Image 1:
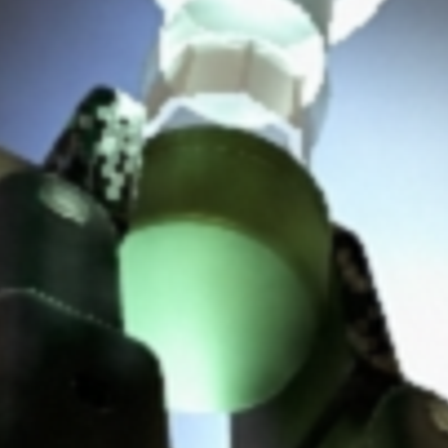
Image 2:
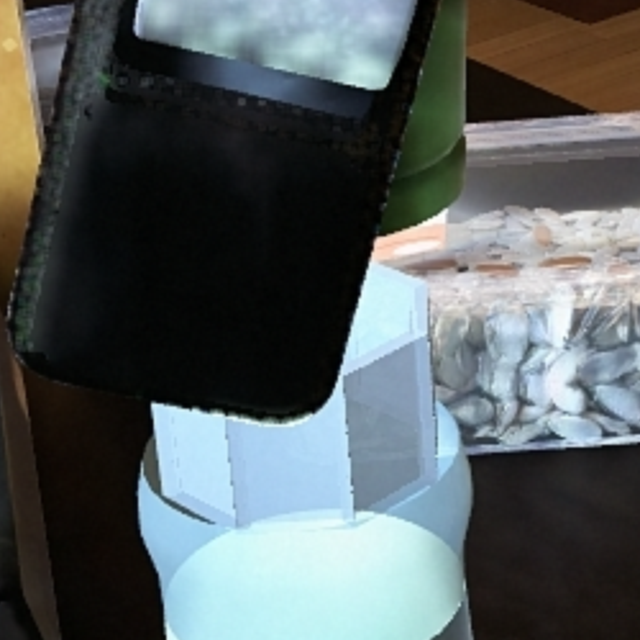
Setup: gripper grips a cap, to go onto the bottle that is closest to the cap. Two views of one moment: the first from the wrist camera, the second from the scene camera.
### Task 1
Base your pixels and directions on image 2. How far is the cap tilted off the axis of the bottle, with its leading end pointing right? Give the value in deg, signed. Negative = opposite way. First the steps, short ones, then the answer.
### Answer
Leading end at (276,179)
10 mm back along its center line: (274,46)
If it were straight, that would be at (264,48)
The difference has a component of 9.7 px right
At about 14.12 px/mm, that's 9.7 / 14.12 = 0.7 mm
Its rear end leans asin(0.7 / 10) = 4° that way, so its leading end points left
Final answer: -4
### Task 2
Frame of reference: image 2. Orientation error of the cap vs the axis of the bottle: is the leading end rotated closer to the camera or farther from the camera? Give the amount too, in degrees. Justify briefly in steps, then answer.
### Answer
Leading end at (276,179)
10 mm back along its center line: (274,46)
If it were straight, that would be at (264,48)
The difference has a component of 1.5 px farther from the camera
At about 4.67 px/mm, that's 1.5 / 4.67 = 0.3 mm
Its rear end leans asin(0.3 / 10) = 2° that way, so its leading end points closer to the camera
Final answer: 2° closer
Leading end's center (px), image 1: (213,225)
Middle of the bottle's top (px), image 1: (220,163)
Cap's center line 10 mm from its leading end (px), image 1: (201,282)
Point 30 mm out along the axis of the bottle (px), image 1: (183,348)
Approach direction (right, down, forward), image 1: [0.06, -0.48, 0.87]
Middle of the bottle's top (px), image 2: (288,314)
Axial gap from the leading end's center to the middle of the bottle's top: 11.2 mm
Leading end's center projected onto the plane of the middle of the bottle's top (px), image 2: (290,317)
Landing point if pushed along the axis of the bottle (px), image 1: (224,165)
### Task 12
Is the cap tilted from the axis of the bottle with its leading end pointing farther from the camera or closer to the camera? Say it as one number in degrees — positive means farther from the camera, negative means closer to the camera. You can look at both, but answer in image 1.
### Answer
+4
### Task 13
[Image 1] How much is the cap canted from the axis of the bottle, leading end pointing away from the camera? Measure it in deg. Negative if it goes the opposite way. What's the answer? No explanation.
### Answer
+4
